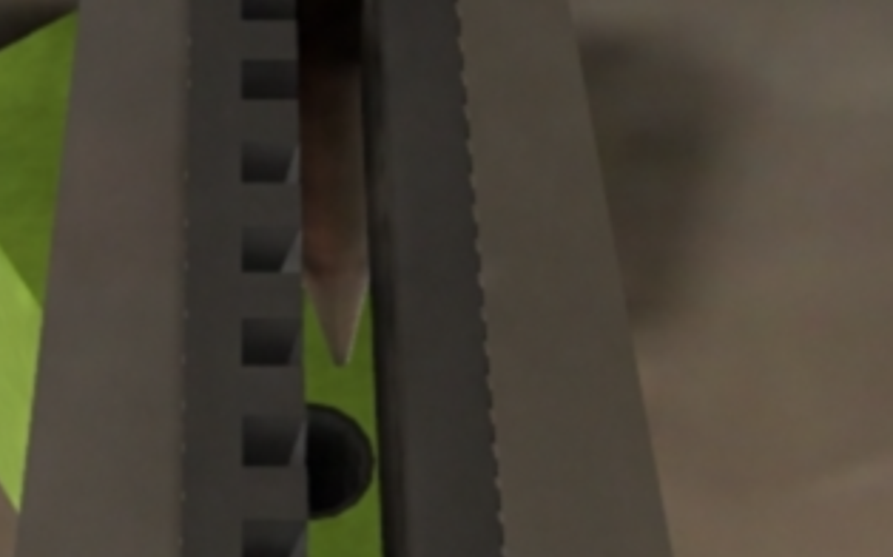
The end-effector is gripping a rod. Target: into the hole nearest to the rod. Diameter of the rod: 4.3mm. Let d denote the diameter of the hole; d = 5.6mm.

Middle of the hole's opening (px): (310, 460)
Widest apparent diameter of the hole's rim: 112 px
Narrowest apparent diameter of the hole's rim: 100 px
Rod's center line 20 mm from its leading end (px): (331, 190)
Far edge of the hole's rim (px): (314, 410)
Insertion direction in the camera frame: [0.01, 0.64, 0.77]
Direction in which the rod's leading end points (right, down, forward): [0.07, 0.54, 0.84]
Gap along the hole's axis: 3.9 mm
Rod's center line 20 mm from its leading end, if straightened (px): (356, 143)
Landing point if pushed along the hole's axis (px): (337, 397)
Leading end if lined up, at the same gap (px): (312, 423)
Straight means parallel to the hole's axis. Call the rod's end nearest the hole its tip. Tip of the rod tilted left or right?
Right
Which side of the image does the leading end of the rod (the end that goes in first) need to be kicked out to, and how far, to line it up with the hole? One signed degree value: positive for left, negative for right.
3°
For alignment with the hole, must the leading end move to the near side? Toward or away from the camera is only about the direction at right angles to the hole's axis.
Yes
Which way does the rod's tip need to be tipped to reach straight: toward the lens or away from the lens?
Toward the lens, by 7°.
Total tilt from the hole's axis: 8°
